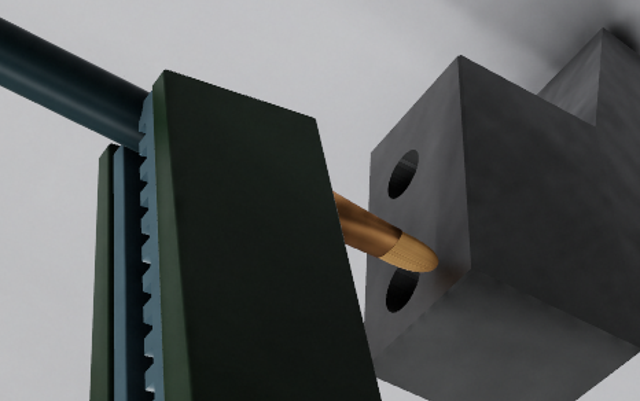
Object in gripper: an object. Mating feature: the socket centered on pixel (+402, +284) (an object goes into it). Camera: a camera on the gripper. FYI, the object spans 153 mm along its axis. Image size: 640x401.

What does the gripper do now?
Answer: Swing the object's back end 2 deg farther from the camera, pivoting on its leading end. Shift the object 4.3 mm down in the image and 8.9 mm farther from the camera. Then slide it straight in.

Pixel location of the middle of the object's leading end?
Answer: (436, 267)

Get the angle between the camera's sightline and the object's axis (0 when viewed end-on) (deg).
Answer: 62 deg

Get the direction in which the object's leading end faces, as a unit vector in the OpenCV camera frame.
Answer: [0.84, 0.47, 0.28]

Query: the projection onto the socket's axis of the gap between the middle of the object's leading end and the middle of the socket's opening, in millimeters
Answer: 0.3 mm

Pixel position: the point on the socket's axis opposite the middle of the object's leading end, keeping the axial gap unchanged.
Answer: (401, 283)

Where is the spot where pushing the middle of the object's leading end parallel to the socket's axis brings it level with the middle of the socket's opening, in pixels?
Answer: (437, 268)

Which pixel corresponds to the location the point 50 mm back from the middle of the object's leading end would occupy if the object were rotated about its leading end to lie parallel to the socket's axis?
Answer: (133, 123)

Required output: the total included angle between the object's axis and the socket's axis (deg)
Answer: 2 deg
